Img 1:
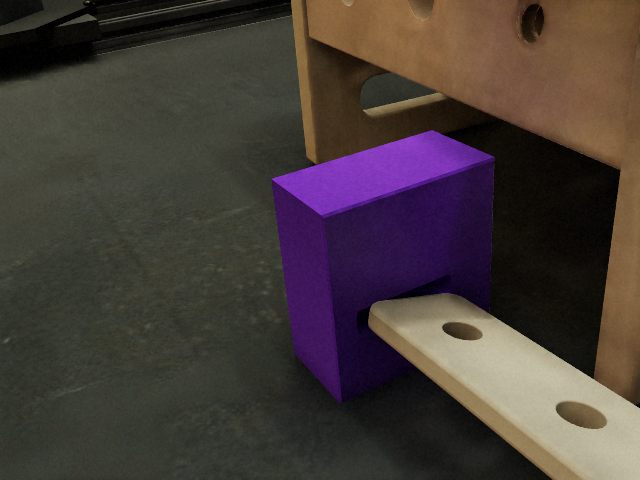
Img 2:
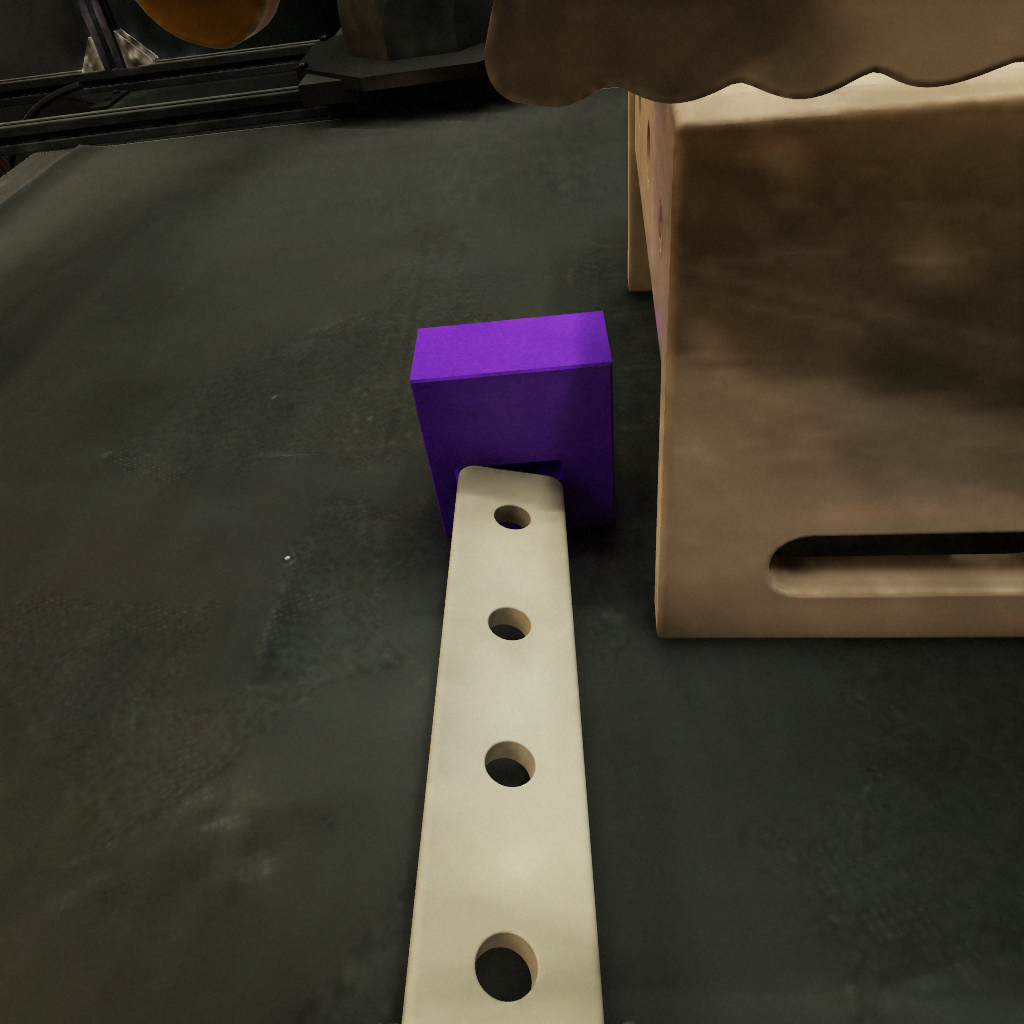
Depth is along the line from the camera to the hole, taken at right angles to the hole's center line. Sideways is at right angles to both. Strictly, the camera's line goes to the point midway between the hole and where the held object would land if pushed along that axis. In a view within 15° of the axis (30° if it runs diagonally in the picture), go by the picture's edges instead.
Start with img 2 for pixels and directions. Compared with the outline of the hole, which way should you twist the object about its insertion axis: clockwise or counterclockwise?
Twist it counterclockwise.

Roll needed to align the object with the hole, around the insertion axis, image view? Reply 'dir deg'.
ccw 14.6

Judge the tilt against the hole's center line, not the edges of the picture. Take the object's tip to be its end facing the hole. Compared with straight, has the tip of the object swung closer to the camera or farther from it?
farther

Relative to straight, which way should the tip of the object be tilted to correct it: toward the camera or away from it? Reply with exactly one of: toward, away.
toward

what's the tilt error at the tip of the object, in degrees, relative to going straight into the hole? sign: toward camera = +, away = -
-2.9°
